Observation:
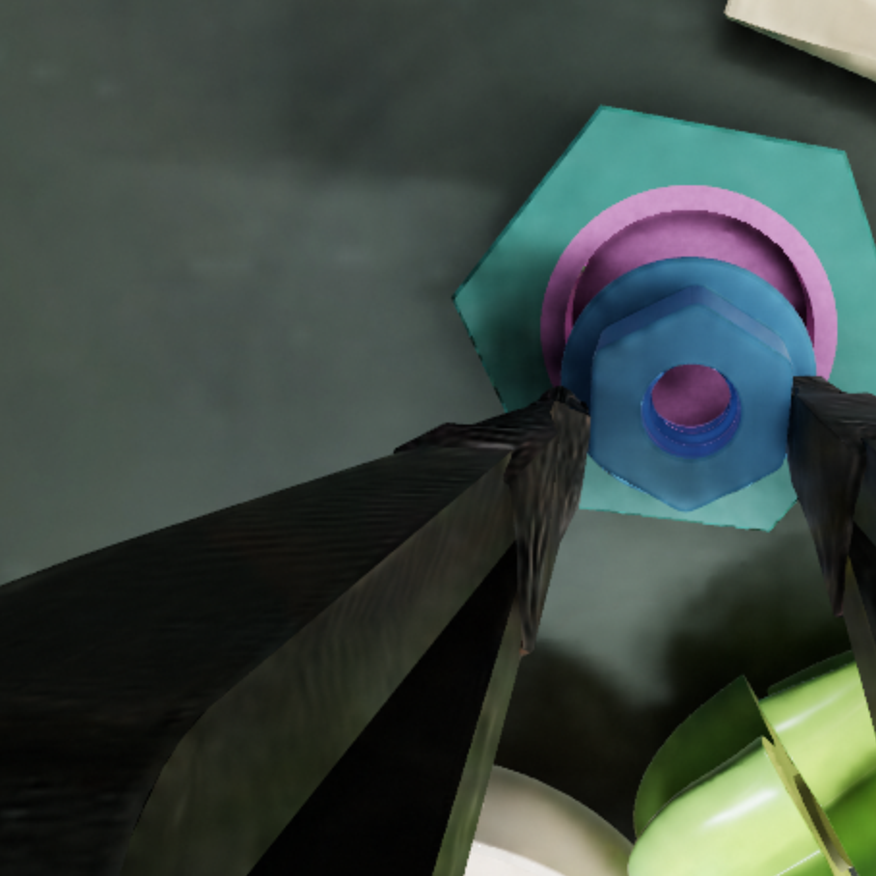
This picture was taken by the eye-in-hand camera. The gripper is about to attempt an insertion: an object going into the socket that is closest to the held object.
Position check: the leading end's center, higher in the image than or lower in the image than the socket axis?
lower
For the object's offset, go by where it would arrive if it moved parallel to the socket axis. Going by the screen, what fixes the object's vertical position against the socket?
Bring it higher
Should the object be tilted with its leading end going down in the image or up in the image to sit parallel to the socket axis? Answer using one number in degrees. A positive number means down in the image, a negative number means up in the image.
1
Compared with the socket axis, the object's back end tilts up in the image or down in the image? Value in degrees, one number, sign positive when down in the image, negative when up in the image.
1
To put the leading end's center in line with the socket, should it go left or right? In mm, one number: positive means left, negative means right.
-0.3
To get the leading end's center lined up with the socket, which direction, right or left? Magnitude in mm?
0.3 mm right
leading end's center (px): (690, 380)
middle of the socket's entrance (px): (691, 335)
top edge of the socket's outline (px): (688, 209)
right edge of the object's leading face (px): (815, 376)
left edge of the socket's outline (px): (564, 338)
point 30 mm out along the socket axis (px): (693, 399)
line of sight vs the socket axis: 14°
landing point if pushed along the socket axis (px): (690, 366)
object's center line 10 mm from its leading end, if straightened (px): (691, 402)
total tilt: 1°
